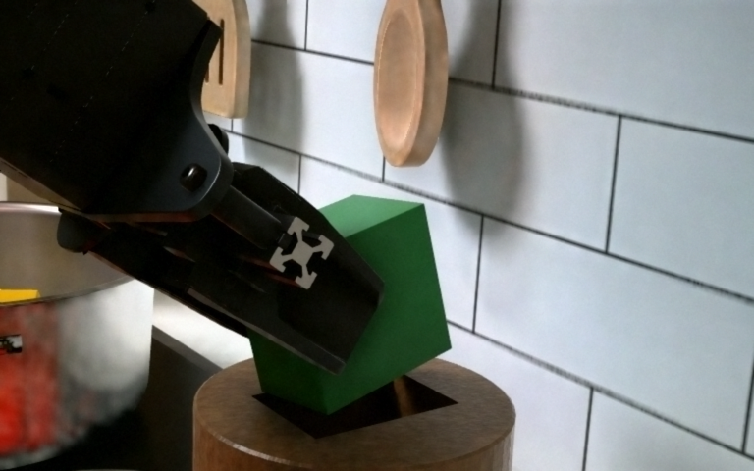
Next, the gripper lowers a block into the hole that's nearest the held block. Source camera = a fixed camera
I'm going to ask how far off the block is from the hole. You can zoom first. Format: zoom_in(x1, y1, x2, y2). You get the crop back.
zoom_in(190, 101, 560, 471)
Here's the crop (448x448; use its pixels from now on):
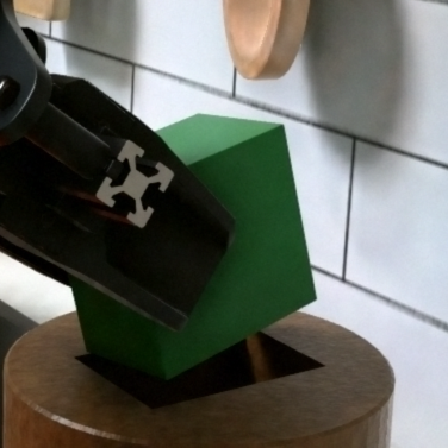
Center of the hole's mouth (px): [200, 361]
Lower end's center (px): [202, 325]
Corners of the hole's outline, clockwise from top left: [73, 357], [241, 321], [326, 366], [152, 409]
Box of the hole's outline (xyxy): [73, 321, 326, 409]
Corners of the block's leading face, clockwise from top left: [85, 351], [232, 278], [318, 300], [167, 381]
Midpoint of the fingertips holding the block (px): [152, 262]
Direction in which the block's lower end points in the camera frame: [0.19, 0.94, 0.29]
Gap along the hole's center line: 7 mm
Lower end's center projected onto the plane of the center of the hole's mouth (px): [201, 361]
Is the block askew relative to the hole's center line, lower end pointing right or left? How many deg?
Right, 13.5°
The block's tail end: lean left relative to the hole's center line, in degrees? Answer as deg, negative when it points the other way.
13.5
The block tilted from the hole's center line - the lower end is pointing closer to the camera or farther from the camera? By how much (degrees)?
Farther, 2.7°
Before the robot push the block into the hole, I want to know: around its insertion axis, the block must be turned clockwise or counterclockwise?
Clockwise
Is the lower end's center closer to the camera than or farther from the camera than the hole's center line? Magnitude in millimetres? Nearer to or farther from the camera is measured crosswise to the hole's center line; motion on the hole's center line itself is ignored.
0 mm
